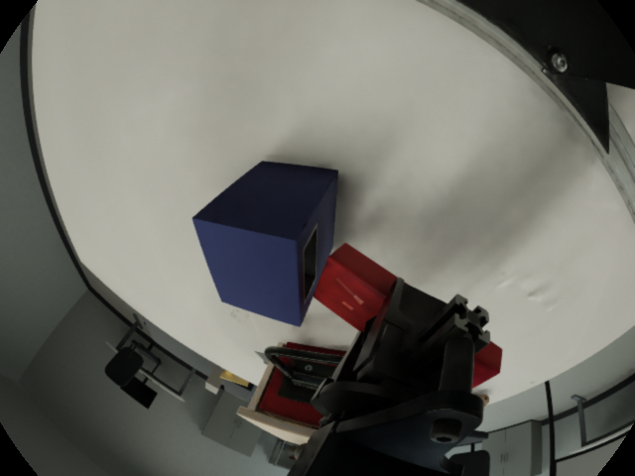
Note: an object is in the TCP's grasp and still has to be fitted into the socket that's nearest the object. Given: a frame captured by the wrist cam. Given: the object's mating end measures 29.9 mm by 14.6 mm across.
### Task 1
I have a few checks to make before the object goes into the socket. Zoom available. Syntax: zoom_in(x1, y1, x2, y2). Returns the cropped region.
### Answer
zoom_in(280, 200, 420, 340)
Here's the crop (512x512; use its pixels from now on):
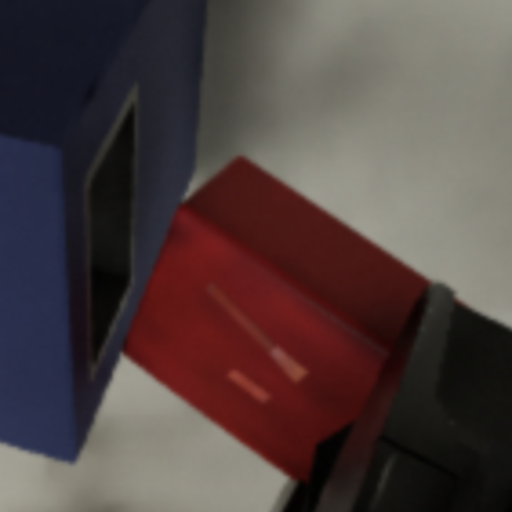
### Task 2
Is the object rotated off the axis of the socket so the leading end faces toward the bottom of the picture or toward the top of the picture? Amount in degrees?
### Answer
Up, 23°
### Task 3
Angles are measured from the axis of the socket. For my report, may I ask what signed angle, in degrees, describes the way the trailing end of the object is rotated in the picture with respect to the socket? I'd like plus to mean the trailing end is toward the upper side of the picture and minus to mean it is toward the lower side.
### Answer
-23°
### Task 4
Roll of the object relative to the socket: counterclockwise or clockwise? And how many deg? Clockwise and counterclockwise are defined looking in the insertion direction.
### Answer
Clockwise, 5°
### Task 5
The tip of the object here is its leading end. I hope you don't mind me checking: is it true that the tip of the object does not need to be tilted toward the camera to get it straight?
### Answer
No
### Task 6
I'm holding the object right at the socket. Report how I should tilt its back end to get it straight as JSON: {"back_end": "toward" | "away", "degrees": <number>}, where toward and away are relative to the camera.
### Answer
{"back_end": "away", "degrees": 4}
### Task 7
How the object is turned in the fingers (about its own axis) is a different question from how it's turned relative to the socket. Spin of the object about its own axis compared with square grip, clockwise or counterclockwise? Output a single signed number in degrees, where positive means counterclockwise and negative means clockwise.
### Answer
2
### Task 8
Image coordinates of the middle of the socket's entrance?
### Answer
[112, 240]
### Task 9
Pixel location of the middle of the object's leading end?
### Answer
[174, 254]
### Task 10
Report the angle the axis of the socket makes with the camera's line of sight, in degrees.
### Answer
77°
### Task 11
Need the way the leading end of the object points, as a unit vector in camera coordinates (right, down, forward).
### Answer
[-0.78, -0.55, 0.31]
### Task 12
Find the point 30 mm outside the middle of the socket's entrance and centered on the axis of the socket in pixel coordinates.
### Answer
[345, 291]
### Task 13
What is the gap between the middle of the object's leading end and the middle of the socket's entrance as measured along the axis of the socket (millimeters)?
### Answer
7.7 mm
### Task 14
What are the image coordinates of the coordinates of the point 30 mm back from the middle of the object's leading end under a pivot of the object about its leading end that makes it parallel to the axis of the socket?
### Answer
[403, 303]
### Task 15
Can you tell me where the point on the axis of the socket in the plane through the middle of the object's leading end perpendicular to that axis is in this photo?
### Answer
[171, 253]
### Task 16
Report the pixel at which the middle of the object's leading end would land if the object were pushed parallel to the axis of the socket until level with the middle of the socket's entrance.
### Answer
[117, 241]
